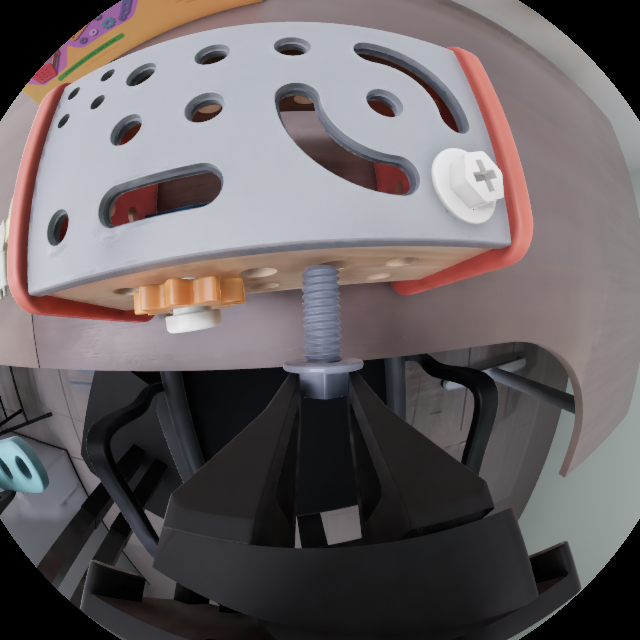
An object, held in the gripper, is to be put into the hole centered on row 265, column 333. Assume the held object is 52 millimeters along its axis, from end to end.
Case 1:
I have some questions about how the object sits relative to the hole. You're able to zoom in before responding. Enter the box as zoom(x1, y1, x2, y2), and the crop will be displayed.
zoom(220, 210, 410, 400)
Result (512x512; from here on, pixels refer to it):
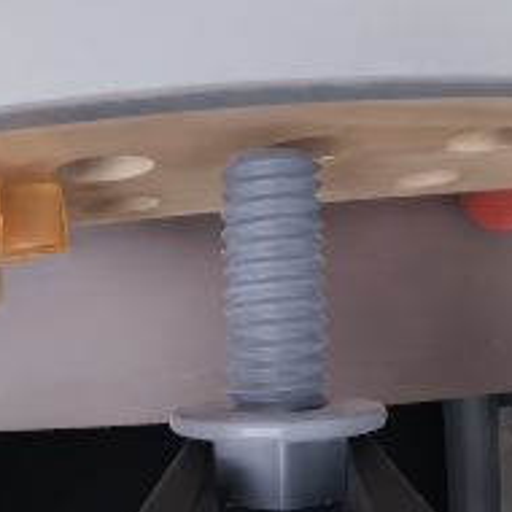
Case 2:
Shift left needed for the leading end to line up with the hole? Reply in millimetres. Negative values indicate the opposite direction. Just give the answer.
-5.6
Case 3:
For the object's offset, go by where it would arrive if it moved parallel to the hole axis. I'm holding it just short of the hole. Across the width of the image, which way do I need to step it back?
To the right.
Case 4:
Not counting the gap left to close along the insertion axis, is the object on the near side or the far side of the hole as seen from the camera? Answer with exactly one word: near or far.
near
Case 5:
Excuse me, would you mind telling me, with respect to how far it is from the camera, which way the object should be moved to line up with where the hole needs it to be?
Farther from the camera
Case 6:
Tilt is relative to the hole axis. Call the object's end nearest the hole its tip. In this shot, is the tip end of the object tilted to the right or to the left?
It's tilted to the right.
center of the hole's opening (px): (306, 150)
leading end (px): (273, 157)
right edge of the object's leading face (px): (319, 155)
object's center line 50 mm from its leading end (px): (282, 480)
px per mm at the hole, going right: 5.8
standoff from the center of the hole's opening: 3.3 mm
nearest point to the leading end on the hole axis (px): (309, 168)
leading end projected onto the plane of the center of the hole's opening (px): (270, 137)
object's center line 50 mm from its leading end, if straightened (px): (310, 478)
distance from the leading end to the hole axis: 12.5 mm
